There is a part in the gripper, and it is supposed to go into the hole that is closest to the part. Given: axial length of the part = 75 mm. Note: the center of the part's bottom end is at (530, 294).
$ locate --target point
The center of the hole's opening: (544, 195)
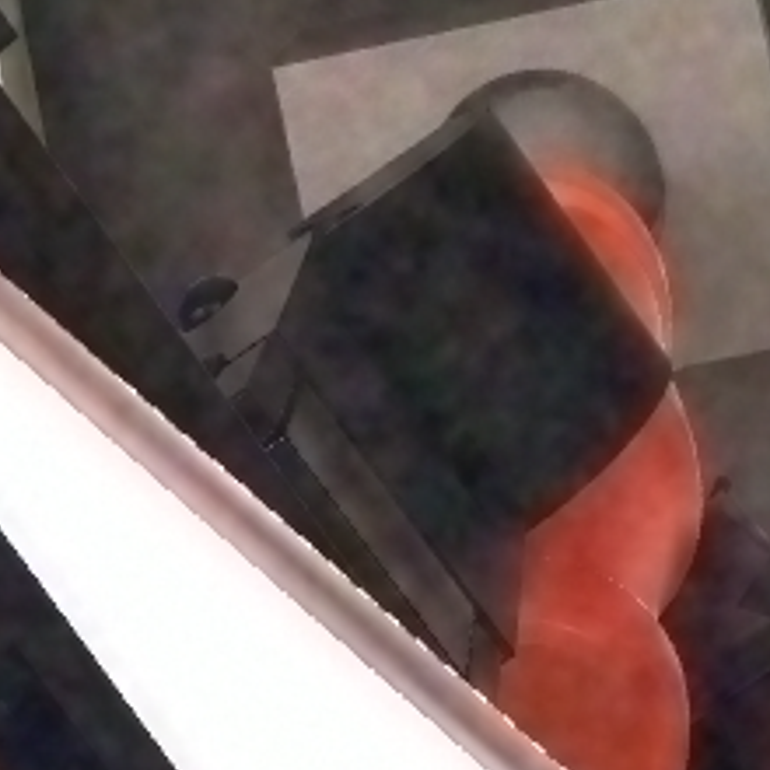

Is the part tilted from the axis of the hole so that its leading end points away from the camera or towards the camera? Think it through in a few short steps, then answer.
If it were straight, the part would be seen about 19° from end-on
It's seen about 23° from end-on
Its tail end leans 23 - 19 = 4° away from the camera, so its leading end points towards the camera
So: towards

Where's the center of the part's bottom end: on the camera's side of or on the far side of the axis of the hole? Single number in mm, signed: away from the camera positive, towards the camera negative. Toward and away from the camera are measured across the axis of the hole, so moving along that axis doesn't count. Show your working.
Leading end at (530, 294), hole at (544, 195)
Gap along the axis ≈ 35.0 mm
Pushed straight in, it lands at (548, 198)
Its miss has a component of 1.9 px away from the camera
Scale that way ≈ 7.99 px/mm
Offset = 1.9 / 7.99 = 0.2 mm
So: 0.2

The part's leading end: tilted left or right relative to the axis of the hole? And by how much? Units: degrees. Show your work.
Leading end at (530, 294)
50 mm back along its center line: (529, 552)
If it were straight, that would be at (490, 507)
The difference has a component of 46.7 px right
At about 12.48 px/mm, that's 46.7 / 12.48 = 3.7 mm
Its tail end leans asin(3.7 / 50) = 4° that way, so its leading end points left
So: 4 degrees left
